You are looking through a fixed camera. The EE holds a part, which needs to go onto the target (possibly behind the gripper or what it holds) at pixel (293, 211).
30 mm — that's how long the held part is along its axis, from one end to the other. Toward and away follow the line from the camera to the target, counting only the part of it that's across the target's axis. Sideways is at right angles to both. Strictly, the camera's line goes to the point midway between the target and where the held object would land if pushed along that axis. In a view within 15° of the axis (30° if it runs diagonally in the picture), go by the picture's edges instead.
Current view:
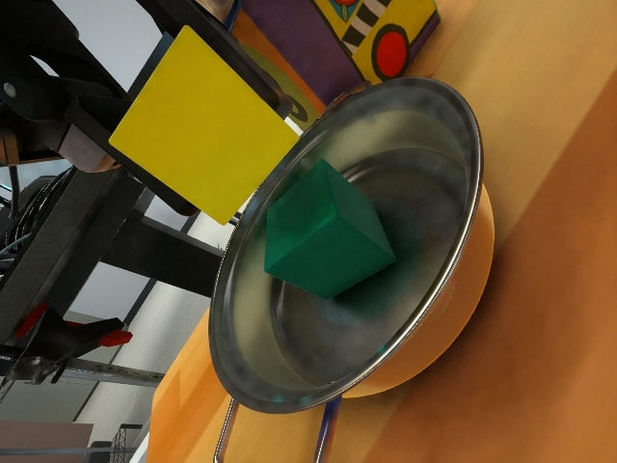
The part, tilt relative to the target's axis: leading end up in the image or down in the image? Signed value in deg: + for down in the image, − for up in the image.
6

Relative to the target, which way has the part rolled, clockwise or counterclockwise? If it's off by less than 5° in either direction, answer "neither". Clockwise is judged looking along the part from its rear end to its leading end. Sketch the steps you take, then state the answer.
Across its leading end, its midline runs from (233, 210) to (296, 136)
Matched to the target, that would run from (236, 205) to (296, 138)
So it's rolled about 17° counterclockwise
=> Counterclockwise

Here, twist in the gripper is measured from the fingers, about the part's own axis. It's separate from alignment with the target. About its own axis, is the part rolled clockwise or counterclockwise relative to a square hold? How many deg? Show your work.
Across its leading end, its midline runs from (233, 210) to (296, 136)
Square in the fingers, that would run from (234, 207) to (296, 137)
So it's rolled about 10° counterclockwise
=> Counterclockwise, 10°

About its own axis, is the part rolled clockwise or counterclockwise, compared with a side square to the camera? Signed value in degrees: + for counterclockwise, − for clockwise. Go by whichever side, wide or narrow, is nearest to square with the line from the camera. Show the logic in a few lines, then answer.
Across its leading end, its midline runs from (233, 210) to (296, 136)
Square to the camera, that would run from (232, 212) to (295, 136)
So it's rolled about 9° clockwise
=> -9

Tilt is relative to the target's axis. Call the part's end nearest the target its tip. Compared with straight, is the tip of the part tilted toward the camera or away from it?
The tip is tilted 12° toward the camera.

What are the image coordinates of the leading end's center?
(263, 175)

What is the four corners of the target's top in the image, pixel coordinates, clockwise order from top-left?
(266, 210), (322, 156), (337, 214), (262, 272)

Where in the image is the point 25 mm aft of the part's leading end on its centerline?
(187, 109)

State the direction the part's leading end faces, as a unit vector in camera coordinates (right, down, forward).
[0.72, 0.60, 0.34]

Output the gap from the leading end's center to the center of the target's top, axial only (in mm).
13.6 mm

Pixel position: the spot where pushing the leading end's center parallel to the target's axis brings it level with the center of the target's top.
(297, 199)

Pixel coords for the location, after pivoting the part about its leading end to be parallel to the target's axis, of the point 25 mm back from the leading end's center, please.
(179, 114)
